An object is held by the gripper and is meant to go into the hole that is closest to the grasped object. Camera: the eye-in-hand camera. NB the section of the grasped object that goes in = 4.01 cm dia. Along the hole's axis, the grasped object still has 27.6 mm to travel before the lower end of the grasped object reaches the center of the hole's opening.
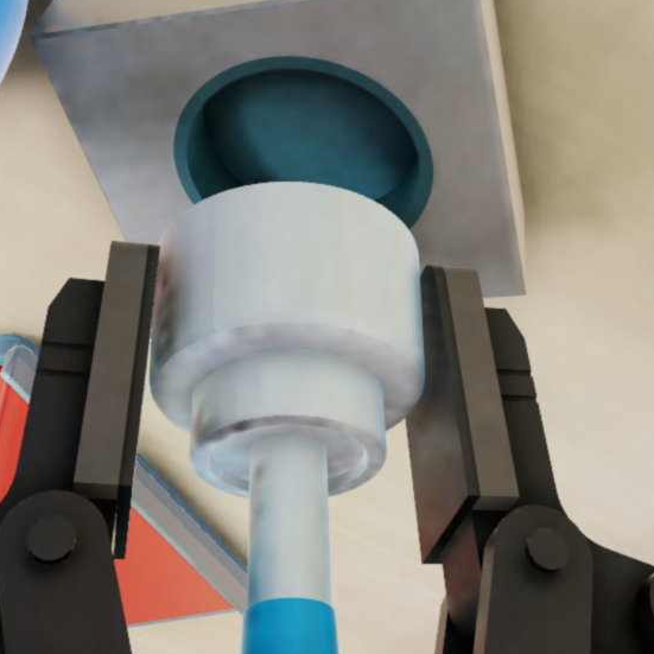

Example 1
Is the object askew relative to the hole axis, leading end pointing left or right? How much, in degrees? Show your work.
Leading end at (287, 265)
50 mm back along its center line: (291, 598)
If it were straight, that would be at (217, 563)
The difference has a component of 82.4 px right
At about 8.43 px/mm, that's 82.4 / 8.43 = 9.8 mm
Its back end leans asin(9.8 / 50) = 11° that way, so its leading end points left
Answer: 11° left
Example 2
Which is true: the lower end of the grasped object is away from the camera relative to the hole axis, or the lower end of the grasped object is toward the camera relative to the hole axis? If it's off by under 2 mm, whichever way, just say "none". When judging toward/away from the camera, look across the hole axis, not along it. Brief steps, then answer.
Leading end at (287, 265), hole at (302, 168)
Gap along the axis ≈ 27.6 mm
Pushed straight in, it lands at (313, 156)
Its miss has a component of 14.7 px toward the camera
Scale that way ≈ 4.46 px/mm
Offset = 14.7 / 4.46 = 3.3 mm
Answer: toward
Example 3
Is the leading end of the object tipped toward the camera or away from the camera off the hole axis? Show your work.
If it were straight, the object would be seen about 45° from end-on
It's seen about 54° from end-on
Its back end leans 54 - 45 = 9° away from the camera, so its leading end points toward the camera
Answer: toward
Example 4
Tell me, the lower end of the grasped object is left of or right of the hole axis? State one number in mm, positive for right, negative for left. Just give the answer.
1.3
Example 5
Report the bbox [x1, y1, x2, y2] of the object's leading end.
[154, 179, 417, 335]
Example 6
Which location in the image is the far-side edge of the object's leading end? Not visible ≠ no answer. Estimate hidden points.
(267, 335)
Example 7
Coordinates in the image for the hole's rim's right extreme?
(416, 195)
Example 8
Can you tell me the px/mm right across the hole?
5.7
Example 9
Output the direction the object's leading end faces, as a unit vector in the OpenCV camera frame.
[-0.04, -0.77, 0.64]
